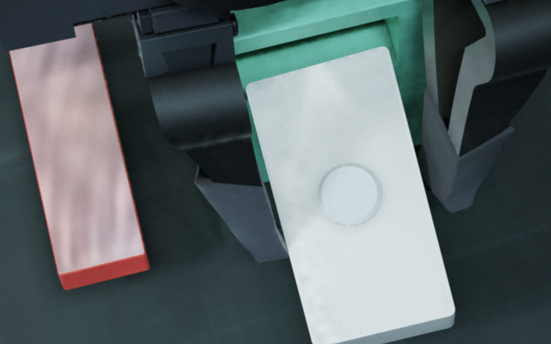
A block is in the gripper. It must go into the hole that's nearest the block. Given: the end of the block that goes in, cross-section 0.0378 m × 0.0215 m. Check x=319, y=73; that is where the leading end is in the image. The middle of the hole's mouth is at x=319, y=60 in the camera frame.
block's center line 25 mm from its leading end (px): x=341, y=164
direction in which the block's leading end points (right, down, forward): [-0.22, -0.94, 0.25]
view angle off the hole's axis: 61.3 deg
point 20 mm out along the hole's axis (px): x=338, y=126
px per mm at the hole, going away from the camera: 1.9
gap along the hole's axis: 2.3 mm
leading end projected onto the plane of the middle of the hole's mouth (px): x=317, y=66

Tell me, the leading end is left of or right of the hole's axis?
left

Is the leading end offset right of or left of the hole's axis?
left

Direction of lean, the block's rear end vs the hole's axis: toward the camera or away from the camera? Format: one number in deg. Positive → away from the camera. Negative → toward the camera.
+11.5

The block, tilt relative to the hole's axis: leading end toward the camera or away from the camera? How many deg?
11.5 deg toward

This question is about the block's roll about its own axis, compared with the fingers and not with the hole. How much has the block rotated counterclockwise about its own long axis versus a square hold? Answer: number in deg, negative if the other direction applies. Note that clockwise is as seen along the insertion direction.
+6.9

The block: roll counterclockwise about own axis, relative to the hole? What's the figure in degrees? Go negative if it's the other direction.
+3.7

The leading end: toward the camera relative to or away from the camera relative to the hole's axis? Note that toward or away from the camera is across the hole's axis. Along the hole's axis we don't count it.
away

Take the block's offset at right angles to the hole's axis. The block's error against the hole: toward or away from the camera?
Away

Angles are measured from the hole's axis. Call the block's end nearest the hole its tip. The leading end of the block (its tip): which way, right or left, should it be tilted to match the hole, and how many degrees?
Left, 2.1°

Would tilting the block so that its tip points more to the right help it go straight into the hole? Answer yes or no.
no
